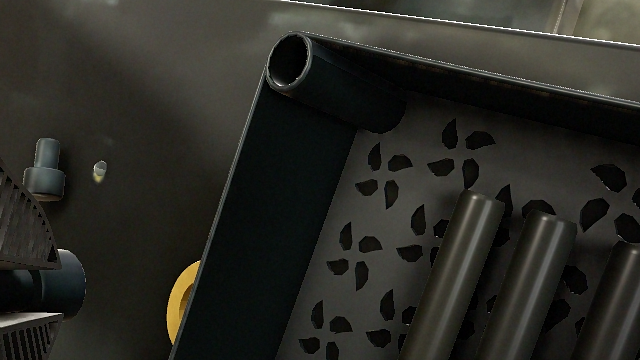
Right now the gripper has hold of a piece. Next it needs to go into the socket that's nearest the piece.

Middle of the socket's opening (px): [198, 309]
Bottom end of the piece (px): [64, 285]
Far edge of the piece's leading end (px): [42, 283]
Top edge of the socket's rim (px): [203, 279]
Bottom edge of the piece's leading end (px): [62, 321]
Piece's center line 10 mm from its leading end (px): [33, 287]
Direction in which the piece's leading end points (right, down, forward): [0.54, 0.06, 0.84]
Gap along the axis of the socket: 58.8 mm
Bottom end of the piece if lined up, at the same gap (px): [45, 289]
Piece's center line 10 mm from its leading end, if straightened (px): [31, 280]
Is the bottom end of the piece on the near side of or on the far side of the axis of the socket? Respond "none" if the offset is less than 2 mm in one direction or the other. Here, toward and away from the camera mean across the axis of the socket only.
Near side
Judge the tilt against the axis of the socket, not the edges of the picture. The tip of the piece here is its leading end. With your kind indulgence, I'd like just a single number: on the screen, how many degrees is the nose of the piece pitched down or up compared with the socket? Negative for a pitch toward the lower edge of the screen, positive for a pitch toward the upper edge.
+10.4°
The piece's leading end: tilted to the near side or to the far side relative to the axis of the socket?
Far side
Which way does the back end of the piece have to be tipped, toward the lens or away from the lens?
Away from the lens
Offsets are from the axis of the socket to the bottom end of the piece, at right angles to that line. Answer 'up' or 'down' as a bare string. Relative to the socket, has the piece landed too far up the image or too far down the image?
up
